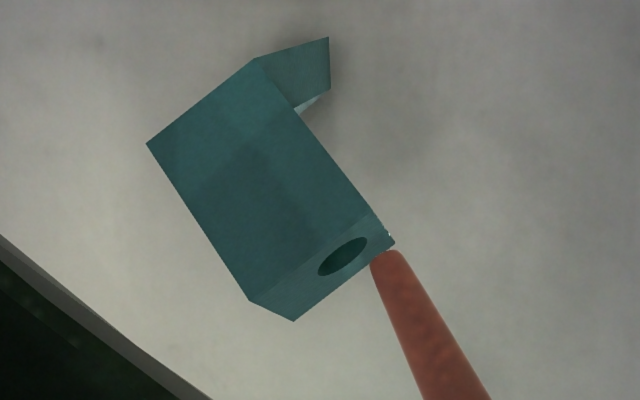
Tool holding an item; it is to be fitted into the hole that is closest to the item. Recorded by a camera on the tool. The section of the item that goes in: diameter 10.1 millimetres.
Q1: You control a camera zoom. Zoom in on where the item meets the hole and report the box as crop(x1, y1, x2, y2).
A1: crop(260, 70, 590, 400)
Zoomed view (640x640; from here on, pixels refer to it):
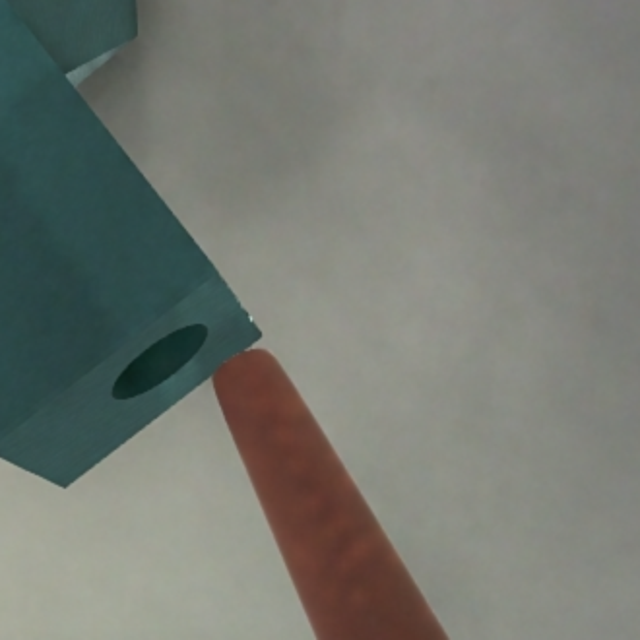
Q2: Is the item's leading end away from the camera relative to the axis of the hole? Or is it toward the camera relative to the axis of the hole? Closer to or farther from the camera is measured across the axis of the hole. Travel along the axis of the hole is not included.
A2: toward
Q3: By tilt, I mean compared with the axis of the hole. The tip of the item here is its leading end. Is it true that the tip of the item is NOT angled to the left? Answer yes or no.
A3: yes
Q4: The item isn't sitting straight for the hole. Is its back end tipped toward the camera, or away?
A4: Toward
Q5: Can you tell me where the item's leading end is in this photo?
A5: (238, 359)
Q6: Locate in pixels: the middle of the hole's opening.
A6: (160, 362)
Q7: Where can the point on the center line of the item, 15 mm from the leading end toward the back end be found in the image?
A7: (309, 500)
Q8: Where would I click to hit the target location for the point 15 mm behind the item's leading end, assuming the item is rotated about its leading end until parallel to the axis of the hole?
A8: (339, 490)
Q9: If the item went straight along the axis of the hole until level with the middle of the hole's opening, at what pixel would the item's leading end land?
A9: (194, 302)
